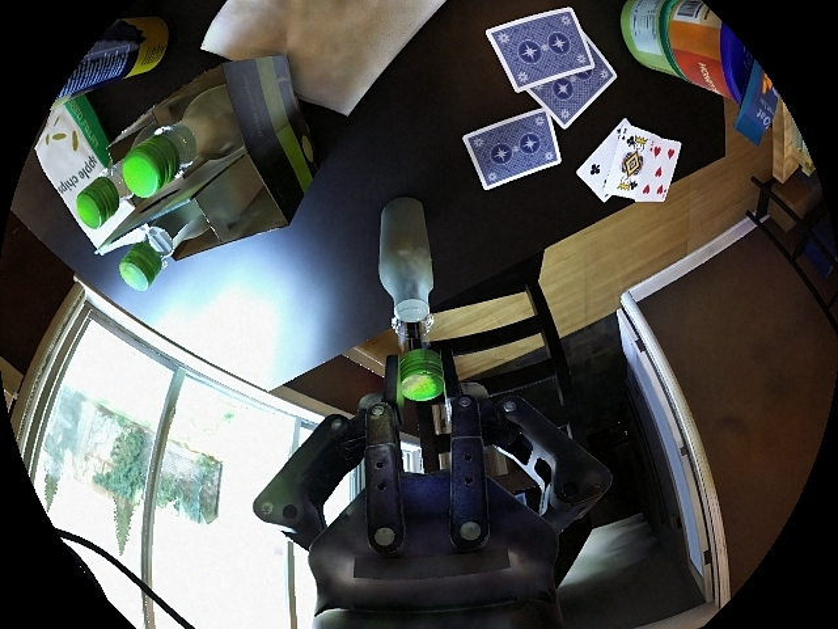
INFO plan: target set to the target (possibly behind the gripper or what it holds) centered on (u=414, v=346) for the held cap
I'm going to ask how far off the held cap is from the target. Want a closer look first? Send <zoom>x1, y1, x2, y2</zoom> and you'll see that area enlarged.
<zoom>360, 290, 510, 440</zoom>
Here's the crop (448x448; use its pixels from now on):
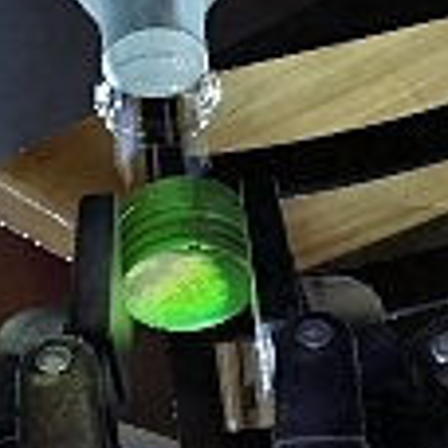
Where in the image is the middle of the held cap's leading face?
[180, 221]
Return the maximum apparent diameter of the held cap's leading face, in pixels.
134 px
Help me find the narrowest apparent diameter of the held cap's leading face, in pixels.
87 px
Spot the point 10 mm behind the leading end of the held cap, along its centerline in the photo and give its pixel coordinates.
[185, 261]
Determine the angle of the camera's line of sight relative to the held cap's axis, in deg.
49 degrees
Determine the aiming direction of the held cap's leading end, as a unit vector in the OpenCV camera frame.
[-0.07, -0.62, 0.78]
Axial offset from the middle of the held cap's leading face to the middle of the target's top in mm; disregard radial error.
21.1 mm
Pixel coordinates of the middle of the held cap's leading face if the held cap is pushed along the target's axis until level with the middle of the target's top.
[172, 134]
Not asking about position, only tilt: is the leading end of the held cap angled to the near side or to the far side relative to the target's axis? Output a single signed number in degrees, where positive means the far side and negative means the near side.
+11
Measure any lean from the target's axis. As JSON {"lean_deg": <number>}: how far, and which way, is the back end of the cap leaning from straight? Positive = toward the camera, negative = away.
{"lean_deg": 11}
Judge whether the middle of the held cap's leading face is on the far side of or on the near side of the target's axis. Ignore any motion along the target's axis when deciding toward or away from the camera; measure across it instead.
Near side
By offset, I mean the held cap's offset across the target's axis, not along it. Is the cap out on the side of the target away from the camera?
No
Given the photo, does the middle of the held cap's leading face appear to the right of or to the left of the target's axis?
Right
